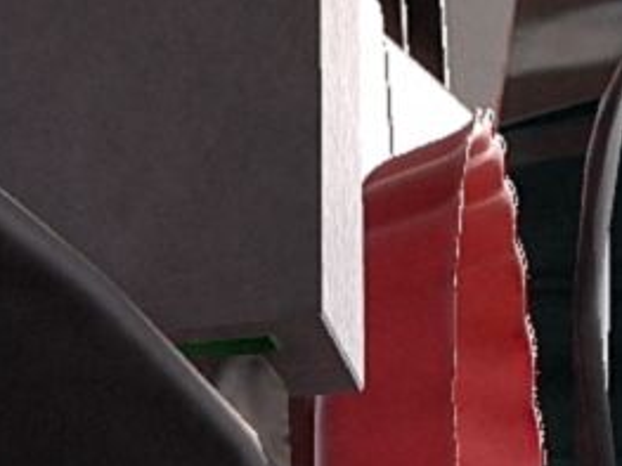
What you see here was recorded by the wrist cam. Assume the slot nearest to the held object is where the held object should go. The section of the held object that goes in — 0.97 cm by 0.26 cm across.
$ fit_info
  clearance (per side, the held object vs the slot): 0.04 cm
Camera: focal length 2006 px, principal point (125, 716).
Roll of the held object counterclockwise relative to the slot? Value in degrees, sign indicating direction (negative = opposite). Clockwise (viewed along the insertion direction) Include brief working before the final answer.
Across its leading end, its midline runs from (204, 357) to (274, 356)
Matched to the slot, that would run from (205, 358) to (273, 354)
So it's rolled about 13° clockwise
Final answer: -13

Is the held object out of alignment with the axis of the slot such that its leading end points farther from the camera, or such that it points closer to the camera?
Closer

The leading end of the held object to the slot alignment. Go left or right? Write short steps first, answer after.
Leading end at (239, 356), slot at (214, 347)
Gap along the axis ≈ 0.3 mm
Pushed straight in, it lands at (239, 353)
Its miss has a component of 24.8 px right
Scale that way ≈ 11.25 px/mm
Offset = 24.8 / 11.25 = 2.2 mm
Final answer: Left

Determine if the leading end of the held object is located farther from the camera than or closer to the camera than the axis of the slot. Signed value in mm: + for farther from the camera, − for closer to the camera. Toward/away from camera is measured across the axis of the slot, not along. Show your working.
Leading end at (239, 356), slot at (214, 347)
Gap along the axis ≈ 0.3 mm
Pushed straight in, it lands at (239, 353)
Its miss has a component of 5.7 px farther from the camera
Scale that way ≈ 3.83 px/mm
Offset = 5.7 / 3.83 = 1.5 mm
Final answer: 1.5
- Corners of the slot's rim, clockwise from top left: (152, 346), (269, 335), (277, 348), (162, 358)
